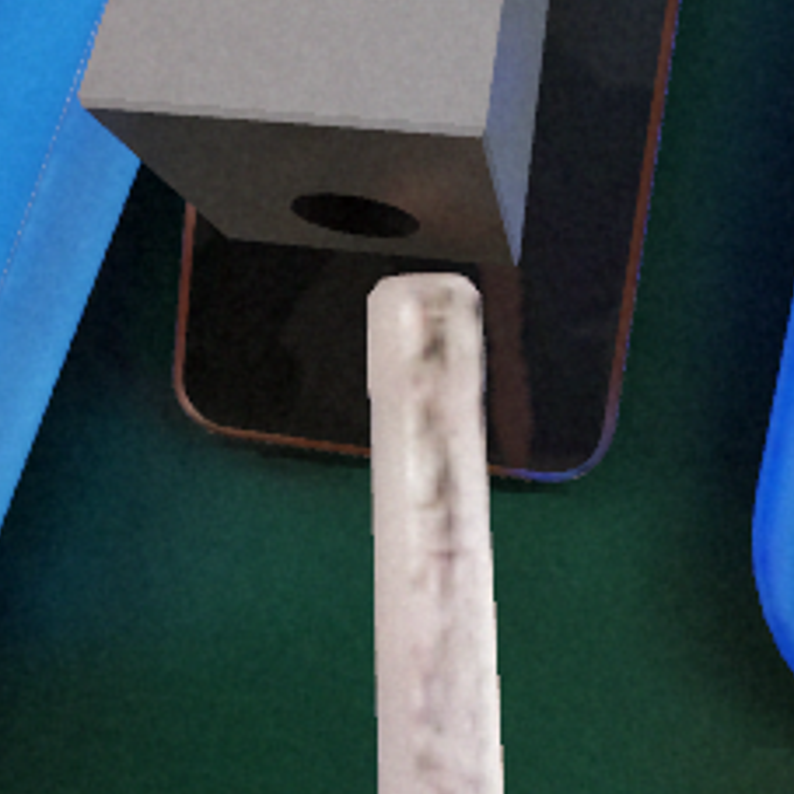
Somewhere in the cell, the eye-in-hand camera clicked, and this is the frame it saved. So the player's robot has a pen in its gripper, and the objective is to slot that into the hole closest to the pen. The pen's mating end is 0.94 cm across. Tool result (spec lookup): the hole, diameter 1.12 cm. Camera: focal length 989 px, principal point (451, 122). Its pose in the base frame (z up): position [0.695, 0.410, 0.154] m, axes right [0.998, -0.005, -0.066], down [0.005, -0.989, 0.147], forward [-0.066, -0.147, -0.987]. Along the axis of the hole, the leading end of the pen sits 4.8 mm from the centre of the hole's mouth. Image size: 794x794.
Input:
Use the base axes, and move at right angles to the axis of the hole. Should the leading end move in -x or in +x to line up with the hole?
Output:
-x

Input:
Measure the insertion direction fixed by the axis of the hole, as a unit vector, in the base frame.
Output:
[0.11, 0.84, -0.53]

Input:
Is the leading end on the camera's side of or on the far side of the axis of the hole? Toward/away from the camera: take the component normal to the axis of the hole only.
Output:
camera's side

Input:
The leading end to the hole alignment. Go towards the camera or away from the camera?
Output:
away

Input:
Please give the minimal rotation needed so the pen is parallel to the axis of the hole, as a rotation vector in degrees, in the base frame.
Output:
[-8, -4, -9]

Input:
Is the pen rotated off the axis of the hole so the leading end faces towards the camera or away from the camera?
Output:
towards

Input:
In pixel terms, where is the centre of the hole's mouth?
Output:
(355, 216)

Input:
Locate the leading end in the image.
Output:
(422, 279)

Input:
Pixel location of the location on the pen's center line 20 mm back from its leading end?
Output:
(431, 548)

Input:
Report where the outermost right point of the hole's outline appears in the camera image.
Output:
(421, 227)

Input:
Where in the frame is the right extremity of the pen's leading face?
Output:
(478, 277)

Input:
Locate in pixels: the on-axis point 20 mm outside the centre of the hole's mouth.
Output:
(309, 467)

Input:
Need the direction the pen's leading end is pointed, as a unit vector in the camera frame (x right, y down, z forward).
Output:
[-0.04, -0.96, 0.27]

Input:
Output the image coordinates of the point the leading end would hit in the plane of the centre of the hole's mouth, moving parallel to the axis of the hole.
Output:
(431, 221)

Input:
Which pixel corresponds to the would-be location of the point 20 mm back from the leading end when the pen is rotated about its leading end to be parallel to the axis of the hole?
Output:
(382, 548)
